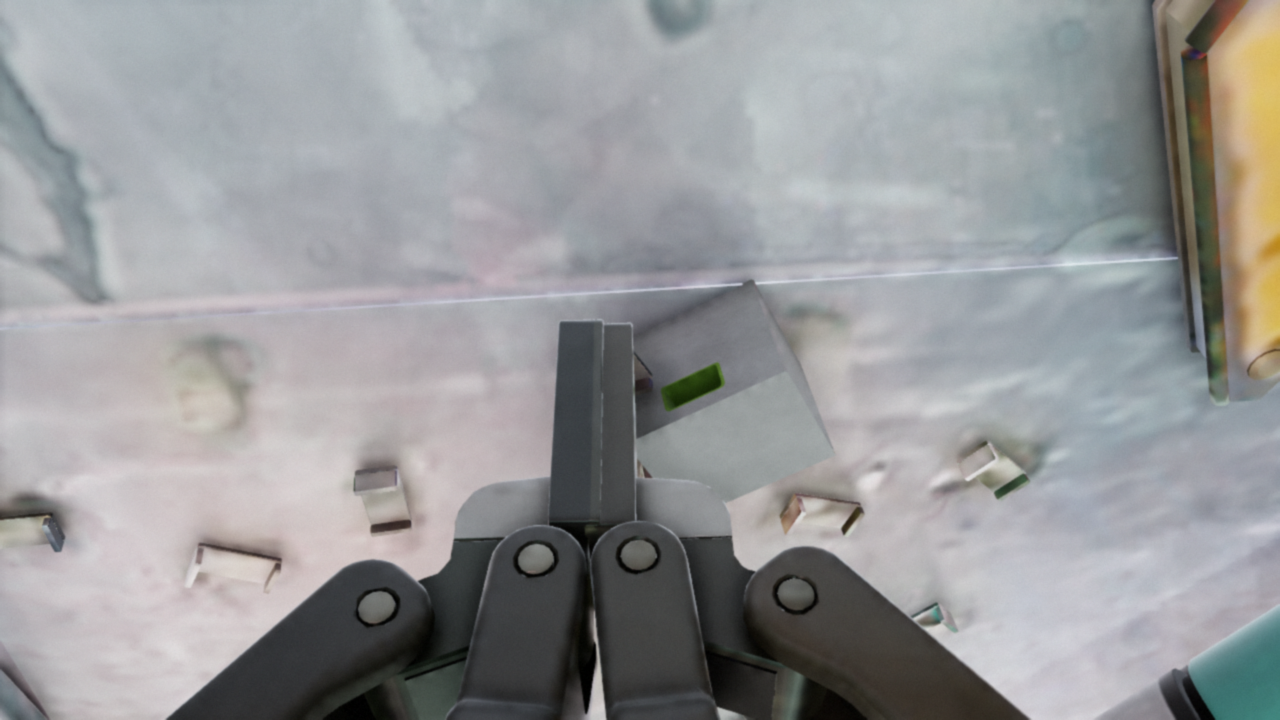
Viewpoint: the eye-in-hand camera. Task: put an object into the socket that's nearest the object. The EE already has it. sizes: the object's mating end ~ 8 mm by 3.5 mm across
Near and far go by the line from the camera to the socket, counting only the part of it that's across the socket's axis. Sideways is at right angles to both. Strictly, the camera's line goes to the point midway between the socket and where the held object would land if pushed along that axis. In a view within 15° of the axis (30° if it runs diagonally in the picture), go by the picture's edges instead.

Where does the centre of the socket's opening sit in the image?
(692, 387)
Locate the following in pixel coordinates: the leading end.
(631, 388)
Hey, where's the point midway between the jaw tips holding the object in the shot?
(598, 364)
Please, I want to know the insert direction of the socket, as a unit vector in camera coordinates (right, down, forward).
[0.44, 0.61, 0.66]
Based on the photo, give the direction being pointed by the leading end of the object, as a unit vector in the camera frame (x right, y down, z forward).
[0.41, 0.52, 0.75]
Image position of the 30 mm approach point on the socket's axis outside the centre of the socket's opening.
(608, 264)
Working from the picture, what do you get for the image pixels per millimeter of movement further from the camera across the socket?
4.2
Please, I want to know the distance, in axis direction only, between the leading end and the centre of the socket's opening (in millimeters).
2
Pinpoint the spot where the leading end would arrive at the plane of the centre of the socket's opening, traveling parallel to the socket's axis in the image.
(636, 394)
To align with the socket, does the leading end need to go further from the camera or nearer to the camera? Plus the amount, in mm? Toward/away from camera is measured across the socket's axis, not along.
6 mm nearer
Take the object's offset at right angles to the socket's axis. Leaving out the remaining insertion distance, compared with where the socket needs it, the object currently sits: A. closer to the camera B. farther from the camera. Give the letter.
B
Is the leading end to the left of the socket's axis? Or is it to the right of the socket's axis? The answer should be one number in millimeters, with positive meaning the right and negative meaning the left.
-8
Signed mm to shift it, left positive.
-8 mm
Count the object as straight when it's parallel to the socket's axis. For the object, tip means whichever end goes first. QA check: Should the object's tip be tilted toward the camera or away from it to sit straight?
The tip should be tilted 8° toward the camera.
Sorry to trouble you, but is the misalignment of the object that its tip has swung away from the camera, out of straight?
Yes
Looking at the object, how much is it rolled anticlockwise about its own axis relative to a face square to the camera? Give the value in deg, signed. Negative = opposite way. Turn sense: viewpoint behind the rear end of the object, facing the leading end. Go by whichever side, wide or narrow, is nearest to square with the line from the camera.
-32
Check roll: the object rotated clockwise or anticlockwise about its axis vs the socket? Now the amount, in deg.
13 deg clockwise
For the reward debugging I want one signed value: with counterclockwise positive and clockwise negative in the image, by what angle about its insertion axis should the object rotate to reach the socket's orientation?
13°
